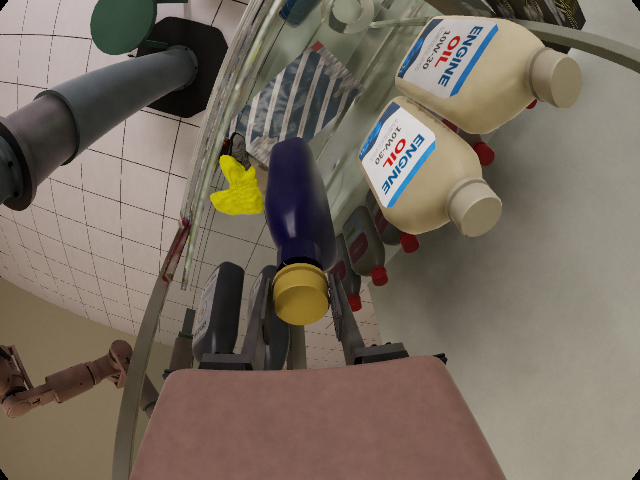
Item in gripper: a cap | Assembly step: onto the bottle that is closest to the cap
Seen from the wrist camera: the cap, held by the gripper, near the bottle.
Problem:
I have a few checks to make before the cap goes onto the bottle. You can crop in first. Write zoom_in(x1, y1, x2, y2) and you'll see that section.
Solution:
zoom_in(260, 250, 360, 350)
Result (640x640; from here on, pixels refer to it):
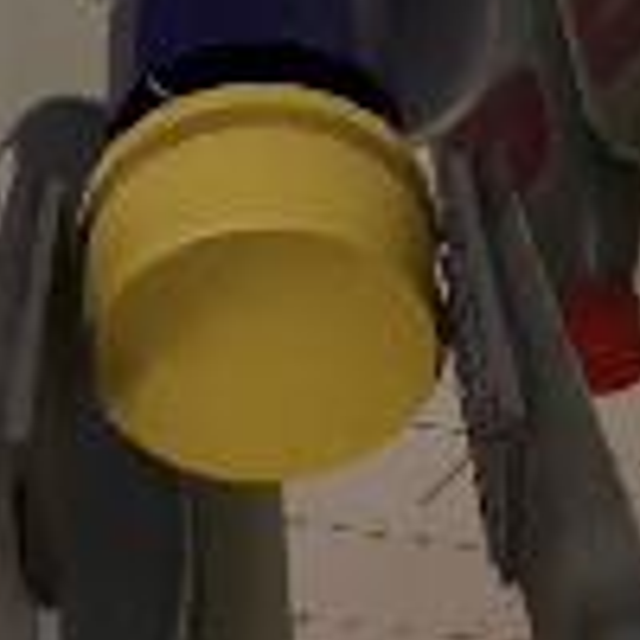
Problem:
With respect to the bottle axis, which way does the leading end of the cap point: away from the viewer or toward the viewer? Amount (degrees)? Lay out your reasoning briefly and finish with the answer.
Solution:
If it were straight, the cap would be seen about 52° from end-on
It's seen about 38° from end-on
Its rear end leans 52 - 38 = 14° toward the viewer, so its leading end points away from the viewer
Final answer: away, 14°
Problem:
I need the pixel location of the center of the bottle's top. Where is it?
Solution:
(255, 143)
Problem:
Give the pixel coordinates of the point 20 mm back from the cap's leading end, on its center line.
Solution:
(264, 336)
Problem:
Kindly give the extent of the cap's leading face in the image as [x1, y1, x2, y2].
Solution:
[79, 83, 437, 365]
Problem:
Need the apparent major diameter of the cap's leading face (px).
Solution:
358 px
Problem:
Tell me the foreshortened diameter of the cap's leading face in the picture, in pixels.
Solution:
282 px
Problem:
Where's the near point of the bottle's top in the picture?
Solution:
(249, 39)
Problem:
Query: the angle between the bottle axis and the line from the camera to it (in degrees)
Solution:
49°
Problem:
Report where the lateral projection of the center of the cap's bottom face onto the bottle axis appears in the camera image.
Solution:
(260, 232)
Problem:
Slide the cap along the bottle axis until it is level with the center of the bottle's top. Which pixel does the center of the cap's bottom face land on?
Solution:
(253, 144)
